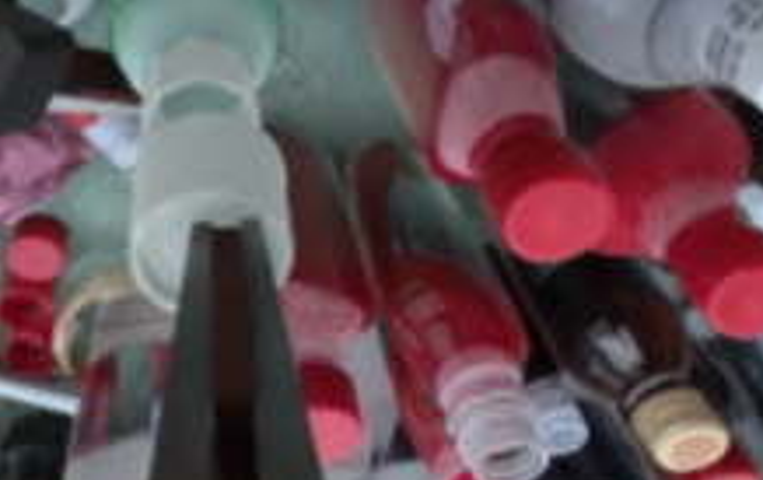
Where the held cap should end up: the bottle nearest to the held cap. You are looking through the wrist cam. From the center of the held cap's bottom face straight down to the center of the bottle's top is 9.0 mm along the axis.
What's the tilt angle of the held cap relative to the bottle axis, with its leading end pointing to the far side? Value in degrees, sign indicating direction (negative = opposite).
3
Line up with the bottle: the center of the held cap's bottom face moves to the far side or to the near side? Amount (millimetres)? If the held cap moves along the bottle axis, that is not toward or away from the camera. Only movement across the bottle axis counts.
6 mm to the near side
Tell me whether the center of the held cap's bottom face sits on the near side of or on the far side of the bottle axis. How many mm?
6 mm to the far side
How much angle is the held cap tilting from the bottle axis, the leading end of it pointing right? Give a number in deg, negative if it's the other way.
1
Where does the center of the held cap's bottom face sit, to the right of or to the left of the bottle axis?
right
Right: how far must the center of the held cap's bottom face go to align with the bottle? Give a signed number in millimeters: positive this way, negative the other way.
-1
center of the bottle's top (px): (200, 126)
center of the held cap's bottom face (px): (209, 174)
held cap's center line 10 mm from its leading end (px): (210, 203)
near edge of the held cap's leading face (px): (206, 108)
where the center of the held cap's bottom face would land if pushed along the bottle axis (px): (208, 149)
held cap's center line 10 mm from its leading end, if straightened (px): (211, 205)
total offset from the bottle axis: 6 mm
